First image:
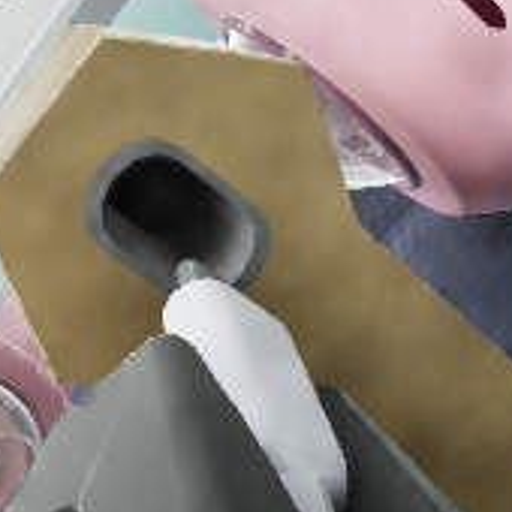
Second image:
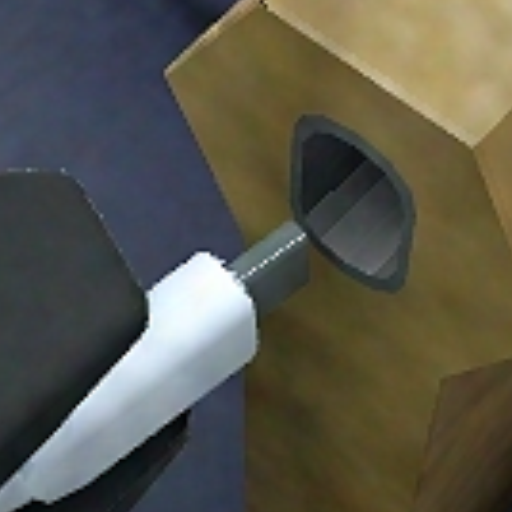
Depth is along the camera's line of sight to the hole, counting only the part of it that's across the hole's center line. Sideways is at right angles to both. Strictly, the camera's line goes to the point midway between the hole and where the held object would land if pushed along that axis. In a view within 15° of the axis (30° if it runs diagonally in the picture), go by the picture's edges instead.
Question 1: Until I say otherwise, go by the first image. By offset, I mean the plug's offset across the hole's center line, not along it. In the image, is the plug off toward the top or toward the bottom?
Bottom
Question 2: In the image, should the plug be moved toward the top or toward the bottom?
Top
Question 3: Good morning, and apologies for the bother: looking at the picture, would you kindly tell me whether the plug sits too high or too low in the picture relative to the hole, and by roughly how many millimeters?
Too low, by 5.0 mm
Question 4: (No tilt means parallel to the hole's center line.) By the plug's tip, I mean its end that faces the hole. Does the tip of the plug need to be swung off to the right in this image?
No.
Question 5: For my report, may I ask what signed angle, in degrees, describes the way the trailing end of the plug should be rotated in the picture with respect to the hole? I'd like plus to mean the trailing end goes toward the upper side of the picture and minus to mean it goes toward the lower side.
+11.0°
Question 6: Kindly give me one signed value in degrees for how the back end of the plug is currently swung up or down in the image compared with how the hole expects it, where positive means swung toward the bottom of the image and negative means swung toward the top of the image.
+11.0°
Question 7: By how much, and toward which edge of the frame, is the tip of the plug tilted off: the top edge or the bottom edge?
11.0° toward the top edge
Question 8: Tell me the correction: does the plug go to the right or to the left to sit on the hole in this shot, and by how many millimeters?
To the left, 2.7 millimeters
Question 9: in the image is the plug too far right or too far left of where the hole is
too far right
